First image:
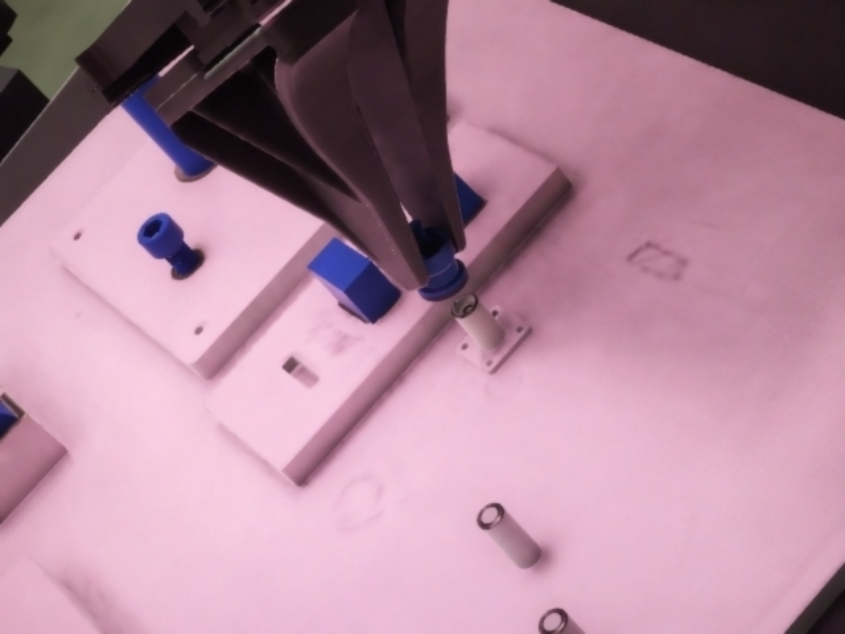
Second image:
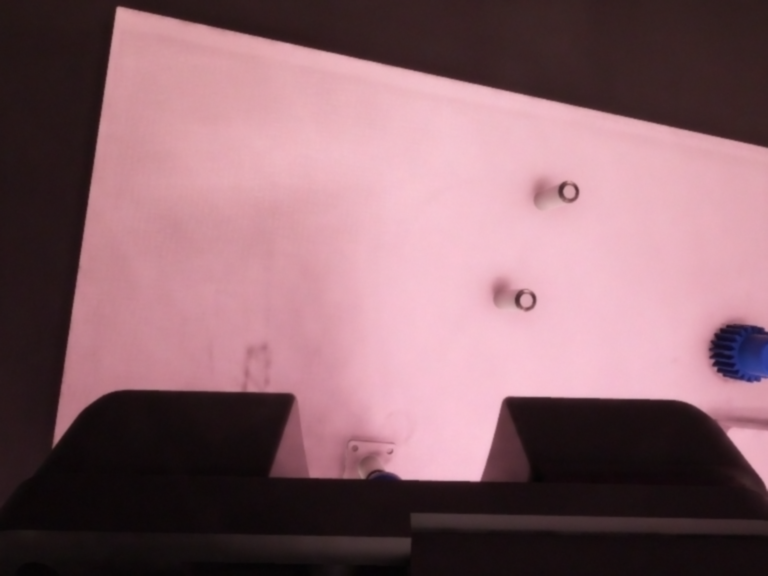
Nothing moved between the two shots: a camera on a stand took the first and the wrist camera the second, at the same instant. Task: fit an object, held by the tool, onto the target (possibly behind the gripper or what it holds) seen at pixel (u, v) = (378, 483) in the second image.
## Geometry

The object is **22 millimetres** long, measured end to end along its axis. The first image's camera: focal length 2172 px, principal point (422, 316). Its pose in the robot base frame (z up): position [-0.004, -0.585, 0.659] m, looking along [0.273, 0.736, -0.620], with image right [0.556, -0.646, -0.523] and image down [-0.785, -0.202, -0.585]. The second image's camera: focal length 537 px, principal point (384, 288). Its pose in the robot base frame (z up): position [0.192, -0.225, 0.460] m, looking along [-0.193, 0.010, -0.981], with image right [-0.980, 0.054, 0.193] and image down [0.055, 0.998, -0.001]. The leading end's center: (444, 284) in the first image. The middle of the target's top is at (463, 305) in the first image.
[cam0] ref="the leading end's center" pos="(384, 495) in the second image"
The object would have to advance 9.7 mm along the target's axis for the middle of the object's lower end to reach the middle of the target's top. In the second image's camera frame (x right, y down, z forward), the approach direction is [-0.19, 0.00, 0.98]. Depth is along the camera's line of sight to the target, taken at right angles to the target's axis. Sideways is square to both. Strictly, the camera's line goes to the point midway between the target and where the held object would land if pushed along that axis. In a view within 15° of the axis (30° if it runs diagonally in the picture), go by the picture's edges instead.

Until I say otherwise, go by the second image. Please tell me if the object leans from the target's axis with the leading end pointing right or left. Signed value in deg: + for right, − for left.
8
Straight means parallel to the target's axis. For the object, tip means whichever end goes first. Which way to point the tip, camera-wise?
Toward the camera.
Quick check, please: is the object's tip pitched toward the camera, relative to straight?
No
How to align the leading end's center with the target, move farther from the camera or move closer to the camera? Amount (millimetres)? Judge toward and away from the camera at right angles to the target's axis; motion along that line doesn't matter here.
closer, 0.3 mm
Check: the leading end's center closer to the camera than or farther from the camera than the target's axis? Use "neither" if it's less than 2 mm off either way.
neither
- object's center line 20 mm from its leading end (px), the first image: (416, 229)
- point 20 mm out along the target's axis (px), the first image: (425, 260)
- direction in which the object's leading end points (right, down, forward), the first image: [0.36, 0.71, 0.61]
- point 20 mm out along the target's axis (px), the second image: (391, 508)
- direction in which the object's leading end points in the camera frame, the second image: [0.00, 0.06, 1.00]
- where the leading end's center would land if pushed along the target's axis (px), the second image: (378, 483)
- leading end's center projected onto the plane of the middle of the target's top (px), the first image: (462, 305)
